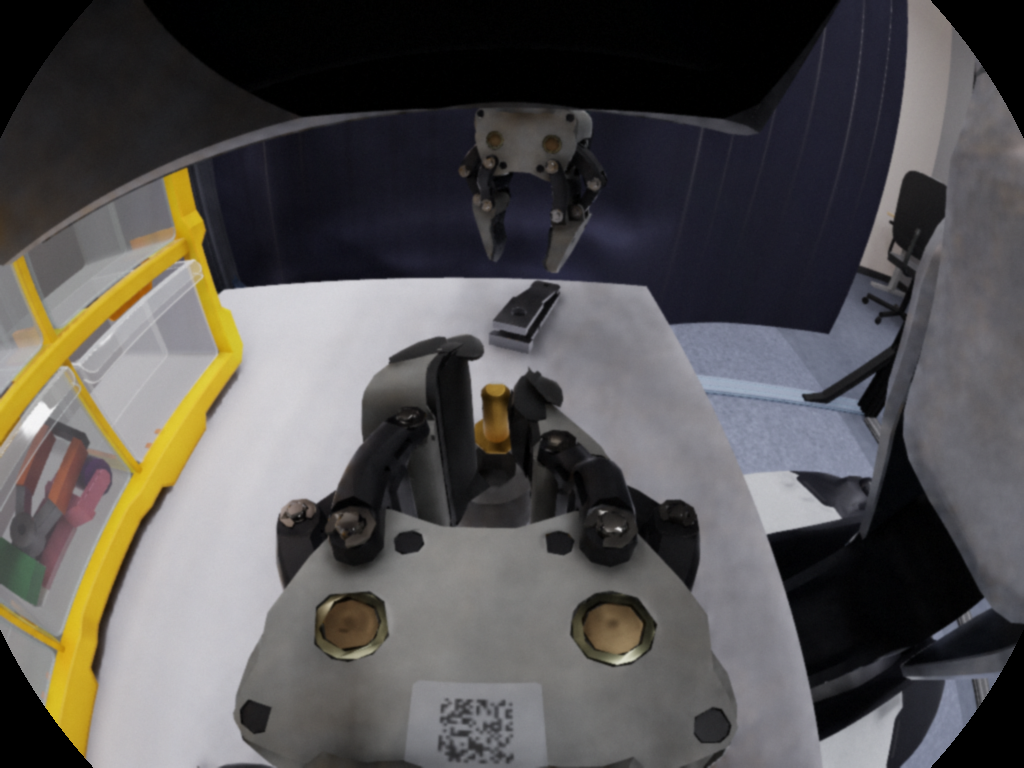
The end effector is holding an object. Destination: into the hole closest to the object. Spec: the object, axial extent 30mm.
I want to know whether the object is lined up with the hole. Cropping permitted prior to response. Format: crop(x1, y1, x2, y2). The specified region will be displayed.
crop(370, 360, 570, 560)
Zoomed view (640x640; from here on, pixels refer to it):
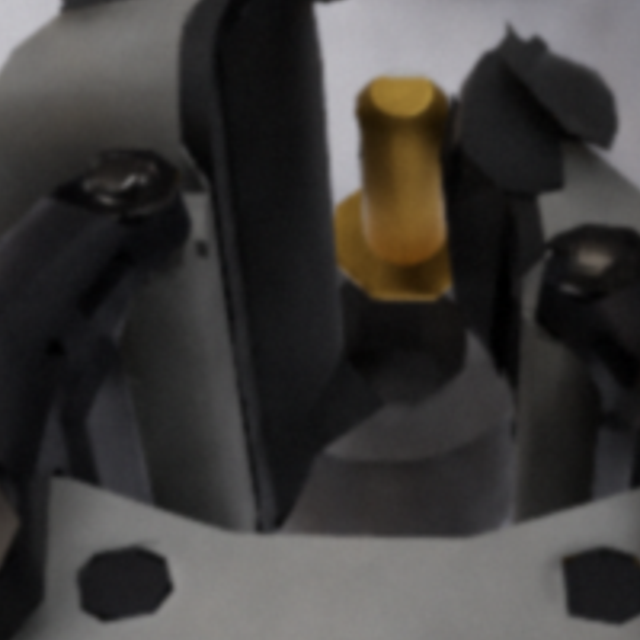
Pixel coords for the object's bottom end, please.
(405, 240)
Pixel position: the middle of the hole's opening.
(386, 337)
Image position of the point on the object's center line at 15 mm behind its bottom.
(403, 170)
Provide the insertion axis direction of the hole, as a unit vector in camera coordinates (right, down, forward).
[-0.03, 0.76, 0.65]
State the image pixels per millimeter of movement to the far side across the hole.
5.7
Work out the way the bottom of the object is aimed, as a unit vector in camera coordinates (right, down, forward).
[-0.02, 0.64, 0.77]
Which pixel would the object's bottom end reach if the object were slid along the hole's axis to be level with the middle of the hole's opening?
(405, 335)
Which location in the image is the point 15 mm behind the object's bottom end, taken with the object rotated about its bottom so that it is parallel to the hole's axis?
(405, 154)
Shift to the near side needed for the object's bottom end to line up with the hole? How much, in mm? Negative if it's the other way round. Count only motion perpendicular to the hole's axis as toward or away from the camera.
0
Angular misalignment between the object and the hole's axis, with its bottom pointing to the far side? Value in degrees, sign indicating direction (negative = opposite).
10
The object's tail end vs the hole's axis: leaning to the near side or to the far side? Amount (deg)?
10° to the near side
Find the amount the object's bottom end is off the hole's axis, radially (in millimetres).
3
